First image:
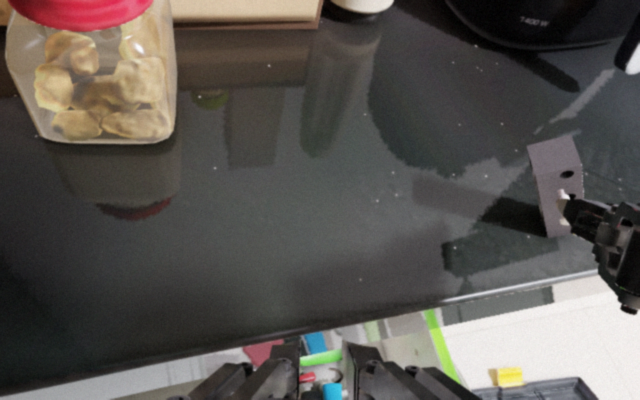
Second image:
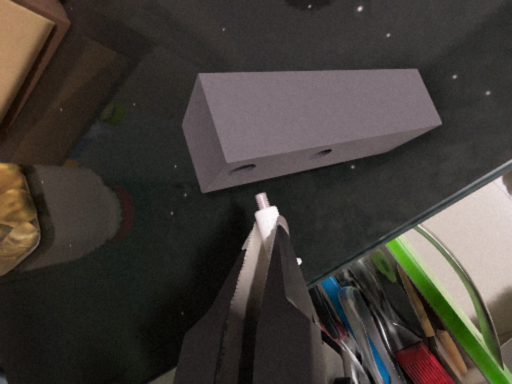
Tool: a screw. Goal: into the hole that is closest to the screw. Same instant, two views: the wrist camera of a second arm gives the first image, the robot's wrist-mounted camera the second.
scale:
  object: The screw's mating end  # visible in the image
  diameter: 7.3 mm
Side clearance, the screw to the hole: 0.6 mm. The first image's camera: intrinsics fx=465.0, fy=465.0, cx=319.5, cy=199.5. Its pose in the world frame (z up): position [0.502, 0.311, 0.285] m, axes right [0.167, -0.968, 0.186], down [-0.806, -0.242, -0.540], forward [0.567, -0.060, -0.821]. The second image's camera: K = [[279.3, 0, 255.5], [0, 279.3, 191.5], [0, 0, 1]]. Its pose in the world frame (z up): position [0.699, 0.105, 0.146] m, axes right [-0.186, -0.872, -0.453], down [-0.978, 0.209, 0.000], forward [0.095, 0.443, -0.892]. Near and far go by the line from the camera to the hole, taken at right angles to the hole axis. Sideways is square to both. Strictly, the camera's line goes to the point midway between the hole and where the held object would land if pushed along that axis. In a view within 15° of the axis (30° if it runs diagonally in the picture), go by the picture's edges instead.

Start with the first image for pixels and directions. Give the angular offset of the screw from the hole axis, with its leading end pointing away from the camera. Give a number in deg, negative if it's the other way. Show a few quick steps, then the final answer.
If it were straight, the screw would be seen about 59° from end-on
It's seen about 59° from end-on
Its tail end leans 59 - 59 = 0°
Answer: 0
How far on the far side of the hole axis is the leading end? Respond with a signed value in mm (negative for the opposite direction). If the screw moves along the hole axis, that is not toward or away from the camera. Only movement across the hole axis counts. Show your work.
The first image: leading end at [560, 190], hole at [566, 174]
The second image: leading end at [259, 193], hole at [241, 170]
Let g be the gap along the axis, d the offset away from the first image's camera, and s the offset to the right in the first image
s ≈ -6.3 mm
In the first image it looks 8.7 mm out along the axis: 0.84 g + 0.54 d + 0.01 s = 8.7
In the second image it looks 3.0 mm across the axis (right is positive): 0.94 d + 0.35 s = 3.0
Solving: g = 6.9 mm, d = 5.5 mm
Answer: 5.5
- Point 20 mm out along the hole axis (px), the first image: [575, 200]
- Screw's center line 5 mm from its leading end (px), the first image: [562, 196]
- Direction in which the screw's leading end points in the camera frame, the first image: [0.04, -0.84, 0.55]
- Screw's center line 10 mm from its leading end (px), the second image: [270, 224]
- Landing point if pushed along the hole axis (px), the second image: [253, 173]
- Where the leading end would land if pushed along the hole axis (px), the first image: [557, 181]
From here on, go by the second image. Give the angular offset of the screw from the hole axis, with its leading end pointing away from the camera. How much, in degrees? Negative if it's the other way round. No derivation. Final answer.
-1
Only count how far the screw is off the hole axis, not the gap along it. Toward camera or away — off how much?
7.9 mm away from the camera.
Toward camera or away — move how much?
7.9 mm toward the camera.
